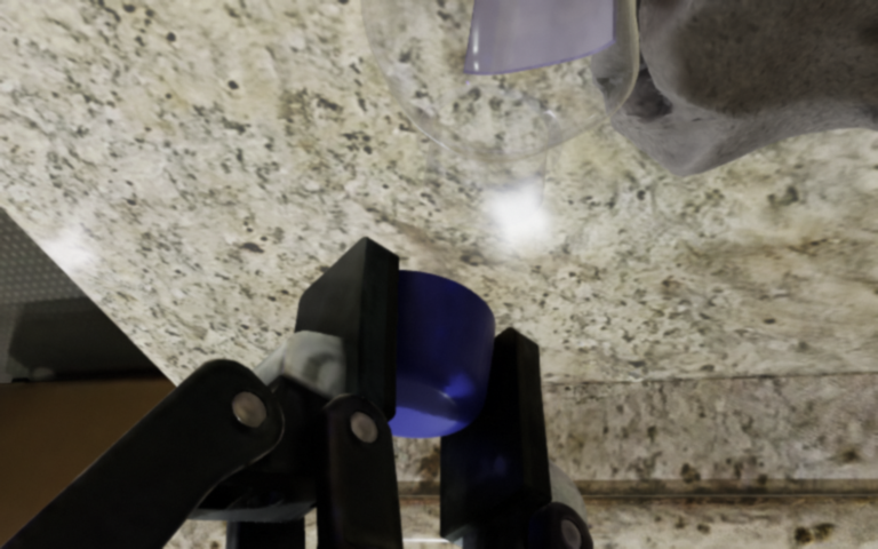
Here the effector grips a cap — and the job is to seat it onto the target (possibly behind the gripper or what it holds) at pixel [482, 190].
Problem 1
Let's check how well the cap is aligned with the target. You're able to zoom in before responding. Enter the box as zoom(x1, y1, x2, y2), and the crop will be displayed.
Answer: zoom(230, 130, 630, 530)
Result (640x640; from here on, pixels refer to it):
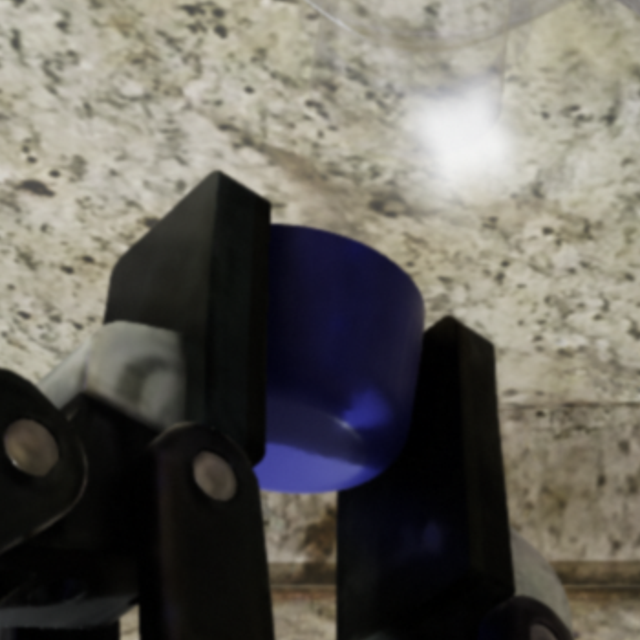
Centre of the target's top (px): (404, 96)
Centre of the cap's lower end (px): (297, 299)
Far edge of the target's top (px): (393, 158)
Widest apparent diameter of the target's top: 195 px
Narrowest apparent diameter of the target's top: 131 px
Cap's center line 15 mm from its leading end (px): (278, 406)
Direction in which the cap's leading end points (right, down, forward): [0.14, -0.80, 0.59]
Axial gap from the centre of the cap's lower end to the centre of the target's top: 29.6 mm
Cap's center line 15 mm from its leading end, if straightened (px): (279, 406)
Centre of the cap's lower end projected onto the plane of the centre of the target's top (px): (328, 115)
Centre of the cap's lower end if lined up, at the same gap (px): (380, 283)
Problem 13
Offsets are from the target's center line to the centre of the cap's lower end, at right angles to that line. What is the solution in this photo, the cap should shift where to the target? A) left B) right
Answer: B
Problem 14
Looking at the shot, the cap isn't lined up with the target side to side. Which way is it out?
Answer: Left
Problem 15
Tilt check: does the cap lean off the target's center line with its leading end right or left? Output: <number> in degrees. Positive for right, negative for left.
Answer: 1
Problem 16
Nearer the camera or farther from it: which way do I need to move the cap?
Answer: Nearer the camera.
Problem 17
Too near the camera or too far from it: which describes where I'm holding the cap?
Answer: Too far from it.
